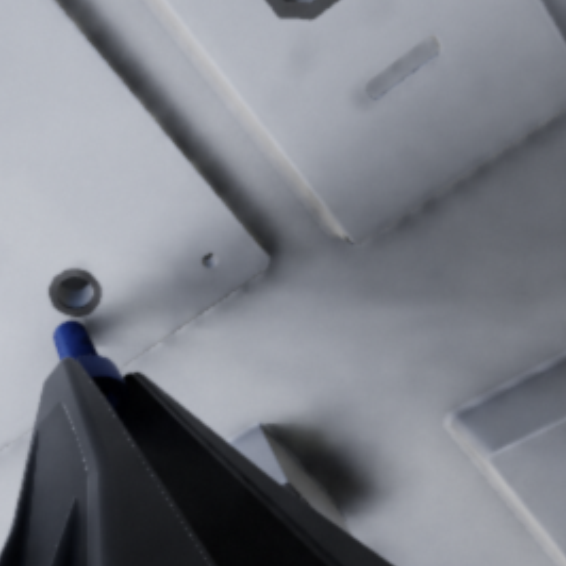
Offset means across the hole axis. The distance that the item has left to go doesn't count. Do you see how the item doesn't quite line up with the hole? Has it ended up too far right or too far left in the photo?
It's ended up too far left.
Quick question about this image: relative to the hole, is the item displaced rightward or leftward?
It's displaced leftward.
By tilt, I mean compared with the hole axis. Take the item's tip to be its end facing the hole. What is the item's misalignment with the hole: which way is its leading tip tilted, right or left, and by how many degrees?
Left, 11.5 degrees
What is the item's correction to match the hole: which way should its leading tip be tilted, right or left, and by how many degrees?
Right, 11.5 degrees
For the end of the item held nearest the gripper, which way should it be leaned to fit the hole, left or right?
left
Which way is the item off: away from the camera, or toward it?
away
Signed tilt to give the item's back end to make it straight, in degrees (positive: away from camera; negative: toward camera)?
+4.1°
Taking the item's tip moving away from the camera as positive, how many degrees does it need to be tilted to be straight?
-4.1°
